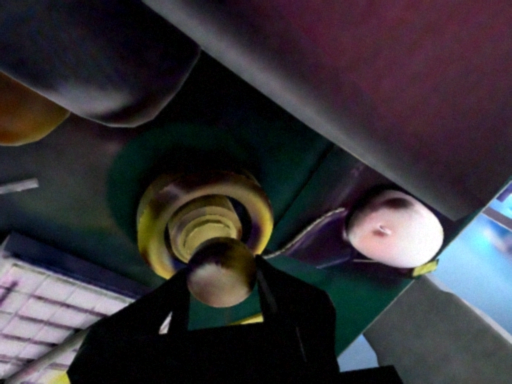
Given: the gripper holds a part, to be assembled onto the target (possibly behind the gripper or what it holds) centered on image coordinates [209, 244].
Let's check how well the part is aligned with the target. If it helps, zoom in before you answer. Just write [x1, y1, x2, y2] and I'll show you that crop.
[130, 160, 270, 300]
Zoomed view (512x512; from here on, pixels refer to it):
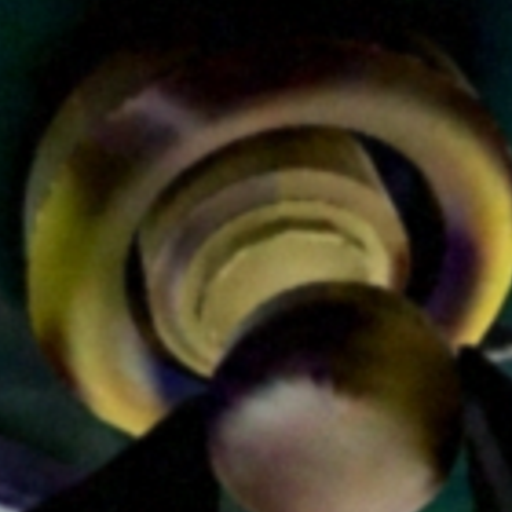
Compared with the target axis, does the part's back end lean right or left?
left
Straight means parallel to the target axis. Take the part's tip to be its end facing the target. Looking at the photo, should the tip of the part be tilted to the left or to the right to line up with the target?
To the left.
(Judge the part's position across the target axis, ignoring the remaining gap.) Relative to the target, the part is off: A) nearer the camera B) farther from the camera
A
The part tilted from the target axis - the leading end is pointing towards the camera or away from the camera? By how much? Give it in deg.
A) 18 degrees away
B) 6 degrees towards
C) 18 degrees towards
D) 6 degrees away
A
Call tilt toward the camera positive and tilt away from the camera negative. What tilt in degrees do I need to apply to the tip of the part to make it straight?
+18°
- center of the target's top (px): x=292, y=307
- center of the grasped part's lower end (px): x=337, y=396
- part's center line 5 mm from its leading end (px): x=336, y=412
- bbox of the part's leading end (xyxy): [210, 279, 462, 508]
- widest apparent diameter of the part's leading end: 252 px
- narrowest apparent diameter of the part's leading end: 227 px
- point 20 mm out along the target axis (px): x=315, y=378
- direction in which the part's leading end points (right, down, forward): [-0.08, -0.24, 0.97]
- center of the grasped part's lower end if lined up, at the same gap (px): x=332, y=430
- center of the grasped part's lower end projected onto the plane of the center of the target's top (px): x=295, y=276
